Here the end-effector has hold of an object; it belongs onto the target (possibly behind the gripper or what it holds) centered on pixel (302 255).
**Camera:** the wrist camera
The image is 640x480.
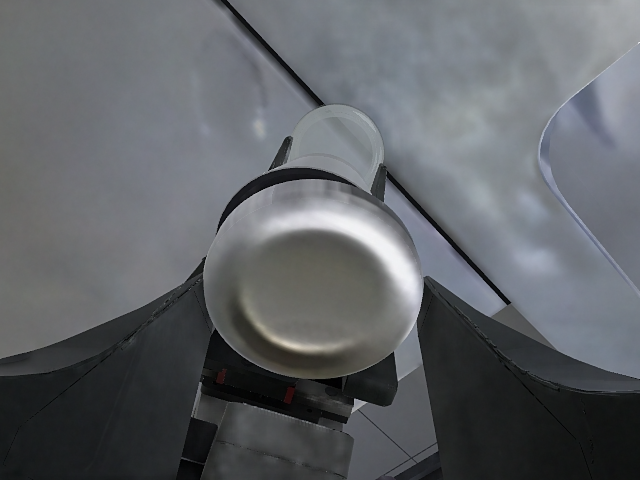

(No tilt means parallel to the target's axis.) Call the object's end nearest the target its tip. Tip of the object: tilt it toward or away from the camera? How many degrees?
Away, 5°

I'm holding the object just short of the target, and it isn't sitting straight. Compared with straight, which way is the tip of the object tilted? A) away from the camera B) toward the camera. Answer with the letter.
B

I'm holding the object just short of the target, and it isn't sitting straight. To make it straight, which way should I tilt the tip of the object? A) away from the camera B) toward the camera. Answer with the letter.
A

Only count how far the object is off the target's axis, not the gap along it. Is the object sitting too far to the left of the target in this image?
No

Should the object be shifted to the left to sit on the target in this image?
Yes

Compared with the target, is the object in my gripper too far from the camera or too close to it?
It's too close to the camera.

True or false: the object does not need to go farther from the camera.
False

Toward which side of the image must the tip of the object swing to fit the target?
Right

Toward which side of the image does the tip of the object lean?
Left

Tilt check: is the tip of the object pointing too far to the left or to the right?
left
